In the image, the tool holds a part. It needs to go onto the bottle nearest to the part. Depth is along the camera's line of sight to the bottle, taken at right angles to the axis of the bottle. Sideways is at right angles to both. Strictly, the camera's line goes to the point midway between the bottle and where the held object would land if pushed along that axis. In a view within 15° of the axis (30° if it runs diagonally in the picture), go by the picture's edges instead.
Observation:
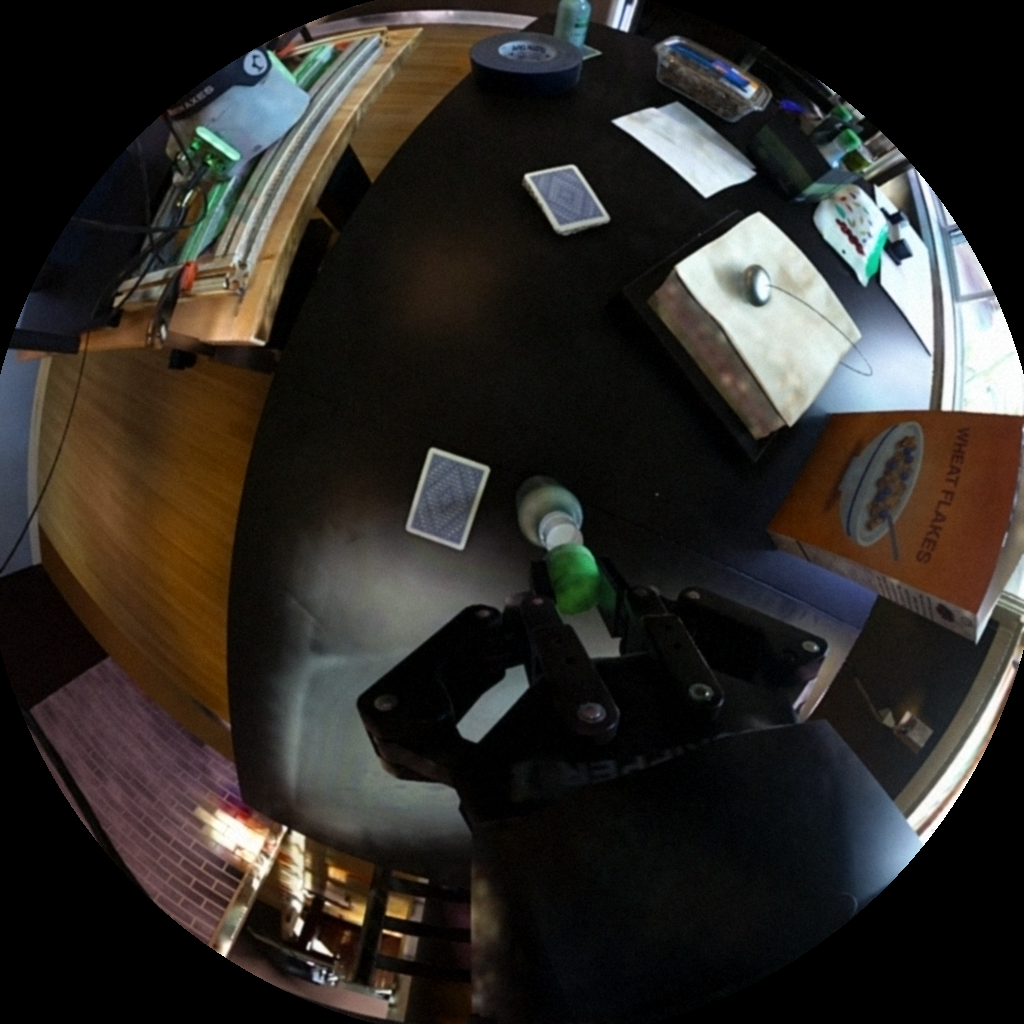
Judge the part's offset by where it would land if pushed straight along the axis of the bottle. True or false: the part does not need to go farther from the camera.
True
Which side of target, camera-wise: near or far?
Far.
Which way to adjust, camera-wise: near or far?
Near.
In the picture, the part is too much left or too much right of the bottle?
Too much left
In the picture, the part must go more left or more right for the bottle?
More right
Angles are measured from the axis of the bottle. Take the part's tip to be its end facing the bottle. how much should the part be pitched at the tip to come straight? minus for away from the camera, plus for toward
-16°
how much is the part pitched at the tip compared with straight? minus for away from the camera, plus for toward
+16°
